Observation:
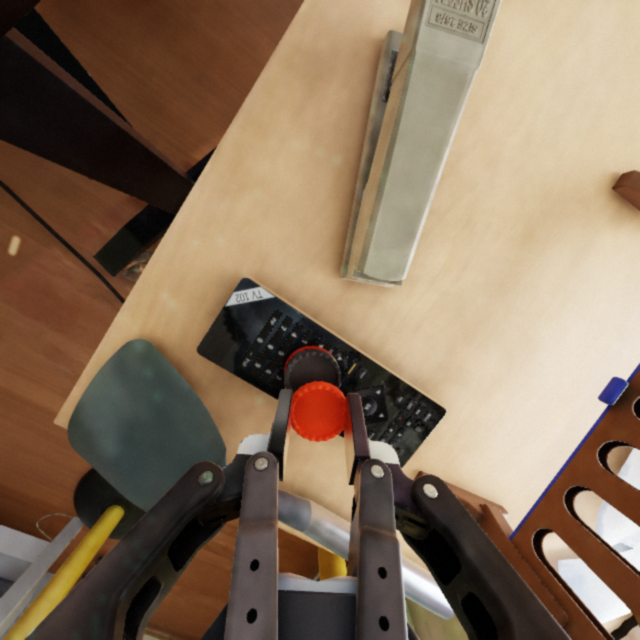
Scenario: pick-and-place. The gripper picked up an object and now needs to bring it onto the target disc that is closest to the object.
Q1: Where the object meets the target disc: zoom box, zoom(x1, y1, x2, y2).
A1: zoom(240, 300, 410, 470)
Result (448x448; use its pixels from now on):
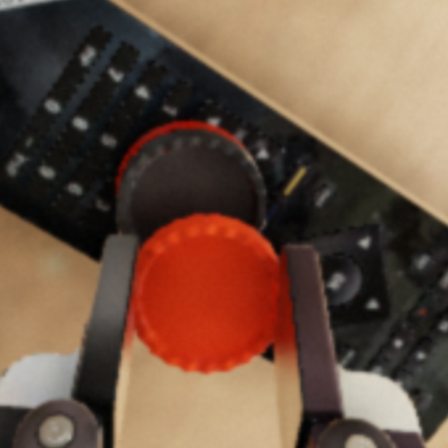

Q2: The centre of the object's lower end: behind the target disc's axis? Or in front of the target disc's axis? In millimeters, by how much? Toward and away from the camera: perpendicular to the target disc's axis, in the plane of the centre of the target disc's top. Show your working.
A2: Leading end at (206, 286), target disc at (192, 209)
Gap along the axis ≈ 4.9 mm
Pushed straight on, it lands at (205, 274)
Its miss has a component of 66.2 px away from the viewer
Scale that way ≈ 4.19 px/mm
Offset = 66.2 / 4.19 = 15.8 mm
Answer: 15.8 mm behind

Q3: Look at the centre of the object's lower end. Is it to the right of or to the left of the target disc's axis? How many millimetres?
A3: 0.5 mm right

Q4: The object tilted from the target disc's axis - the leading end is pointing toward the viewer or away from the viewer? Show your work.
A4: If it were straight, the object would be seen about 31° from end-on
It's seen about 27° from end-on
Its rear end leans 31 - 27 = 4° toward the viewer, so its leading end points away from the viewer
Answer: Away
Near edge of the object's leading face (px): (196, 213)
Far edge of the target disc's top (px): (203, 278)
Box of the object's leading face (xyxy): [130, 213, 283, 356]
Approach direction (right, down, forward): [-0.09, -0.20, 0.98]
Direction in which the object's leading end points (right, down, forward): [-0.01, -0.14, 0.99]
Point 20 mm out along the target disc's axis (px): (199, 254)
